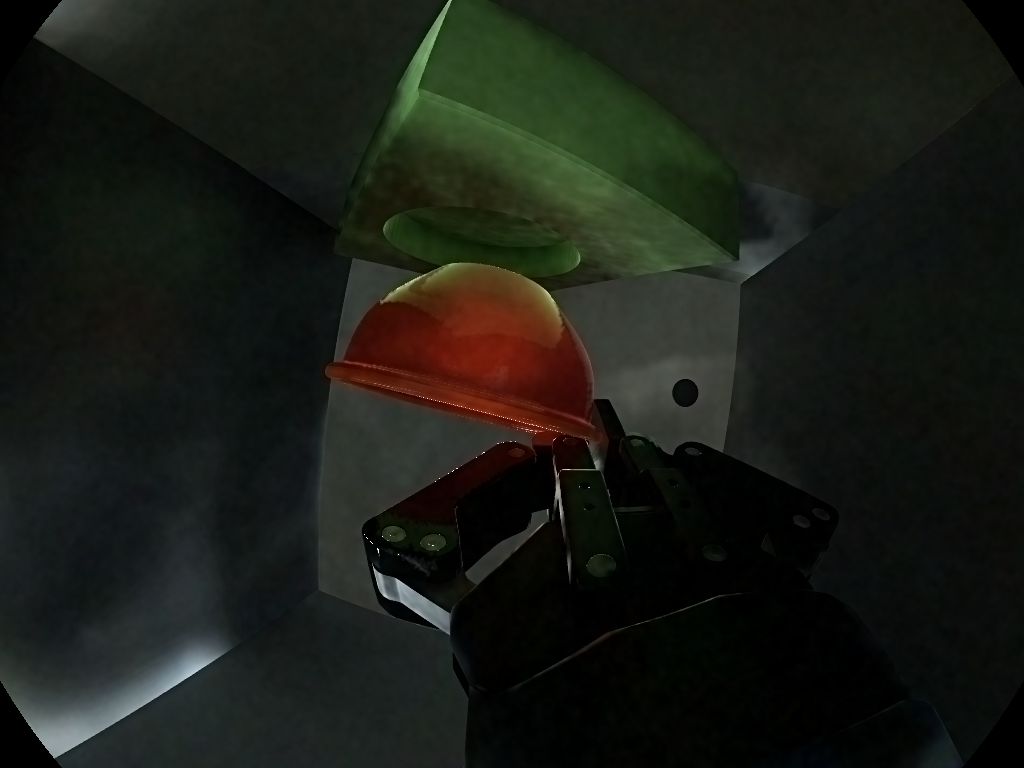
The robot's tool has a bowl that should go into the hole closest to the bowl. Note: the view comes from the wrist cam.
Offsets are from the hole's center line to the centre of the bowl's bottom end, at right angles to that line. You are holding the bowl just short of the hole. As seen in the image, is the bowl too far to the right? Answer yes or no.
Yes
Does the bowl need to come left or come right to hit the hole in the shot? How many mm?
Left, 7.8 mm
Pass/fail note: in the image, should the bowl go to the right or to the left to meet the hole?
To the left
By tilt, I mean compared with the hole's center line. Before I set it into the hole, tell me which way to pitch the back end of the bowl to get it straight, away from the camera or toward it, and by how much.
Away from the camera by 7°
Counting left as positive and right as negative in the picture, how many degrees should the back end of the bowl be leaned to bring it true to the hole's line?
-6°
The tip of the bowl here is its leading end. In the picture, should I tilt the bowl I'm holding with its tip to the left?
Yes
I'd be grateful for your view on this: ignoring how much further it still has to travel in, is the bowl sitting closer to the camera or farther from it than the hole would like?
farther
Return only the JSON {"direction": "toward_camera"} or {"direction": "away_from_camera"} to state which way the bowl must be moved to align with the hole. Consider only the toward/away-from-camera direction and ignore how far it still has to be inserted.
{"direction": "toward_camera"}
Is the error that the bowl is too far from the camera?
Yes
